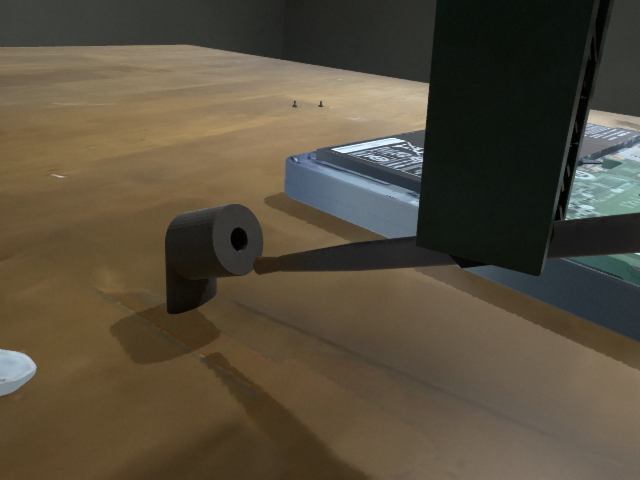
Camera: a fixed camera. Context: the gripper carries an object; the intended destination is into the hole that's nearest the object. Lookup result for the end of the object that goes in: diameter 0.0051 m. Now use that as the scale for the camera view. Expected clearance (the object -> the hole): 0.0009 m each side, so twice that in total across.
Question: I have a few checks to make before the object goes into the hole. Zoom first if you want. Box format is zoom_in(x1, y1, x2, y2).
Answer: zoom_in(210, 210, 350, 350)
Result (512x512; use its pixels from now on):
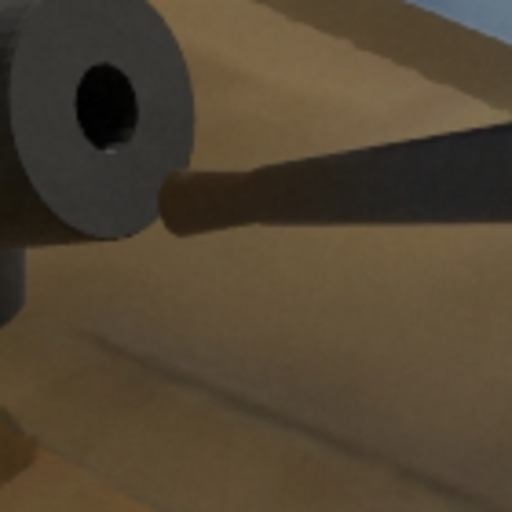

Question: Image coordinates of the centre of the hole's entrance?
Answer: (107, 107)

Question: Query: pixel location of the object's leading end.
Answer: (180, 204)

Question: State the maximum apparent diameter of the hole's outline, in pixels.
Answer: 90 px

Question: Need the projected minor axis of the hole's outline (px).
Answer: 62 px

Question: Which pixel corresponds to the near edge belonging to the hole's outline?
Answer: (74, 110)

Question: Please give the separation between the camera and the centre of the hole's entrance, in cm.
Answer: 15.7 cm

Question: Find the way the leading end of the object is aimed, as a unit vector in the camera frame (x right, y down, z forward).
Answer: [-0.81, 0.09, 0.57]

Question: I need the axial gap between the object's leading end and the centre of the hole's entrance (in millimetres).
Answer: 6.4 mm

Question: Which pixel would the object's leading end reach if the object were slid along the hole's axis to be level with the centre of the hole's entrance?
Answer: (120, 209)

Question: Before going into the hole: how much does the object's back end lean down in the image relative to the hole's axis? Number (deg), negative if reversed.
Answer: 0.3
